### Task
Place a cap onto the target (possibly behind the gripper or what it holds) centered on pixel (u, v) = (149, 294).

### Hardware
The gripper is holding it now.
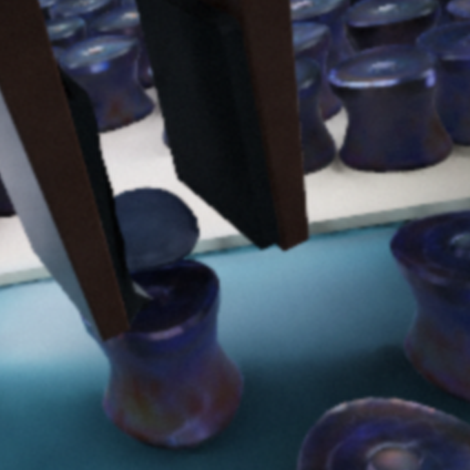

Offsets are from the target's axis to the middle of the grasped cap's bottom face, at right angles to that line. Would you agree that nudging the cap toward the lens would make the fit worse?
No
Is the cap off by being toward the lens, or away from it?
Away from the lens, 2.7 mm.
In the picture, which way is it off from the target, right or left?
right
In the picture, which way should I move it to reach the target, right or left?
left
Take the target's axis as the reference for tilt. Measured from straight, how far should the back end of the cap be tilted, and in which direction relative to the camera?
12°, away from the camera
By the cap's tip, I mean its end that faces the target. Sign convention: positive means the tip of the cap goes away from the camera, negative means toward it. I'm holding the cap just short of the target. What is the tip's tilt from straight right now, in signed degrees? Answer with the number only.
12
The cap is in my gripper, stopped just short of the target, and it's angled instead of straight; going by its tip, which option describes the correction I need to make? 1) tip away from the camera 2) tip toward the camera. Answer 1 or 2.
2
